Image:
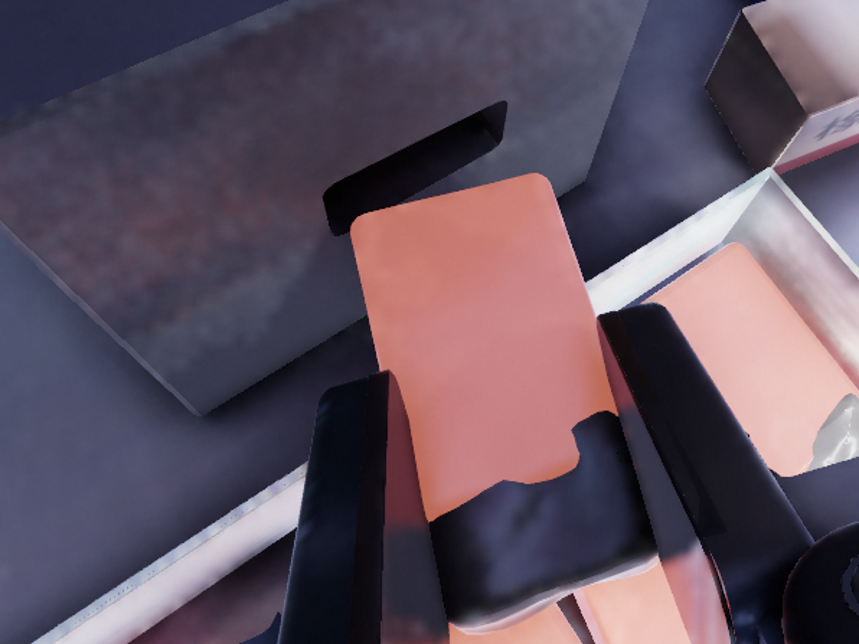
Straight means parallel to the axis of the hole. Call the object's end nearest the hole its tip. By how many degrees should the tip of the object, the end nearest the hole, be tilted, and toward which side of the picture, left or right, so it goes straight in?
17.9° to the left

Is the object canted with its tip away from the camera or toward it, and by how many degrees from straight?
Tip away from the camera, 10.7°

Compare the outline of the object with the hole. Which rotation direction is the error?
Counterclockwise

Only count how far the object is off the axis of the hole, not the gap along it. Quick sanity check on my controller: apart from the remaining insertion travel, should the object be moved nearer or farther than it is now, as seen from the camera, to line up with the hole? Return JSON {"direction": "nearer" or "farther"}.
{"direction": "nearer"}

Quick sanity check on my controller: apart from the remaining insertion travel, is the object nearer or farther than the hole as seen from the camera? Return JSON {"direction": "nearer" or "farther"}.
{"direction": "farther"}

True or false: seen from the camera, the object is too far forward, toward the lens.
False
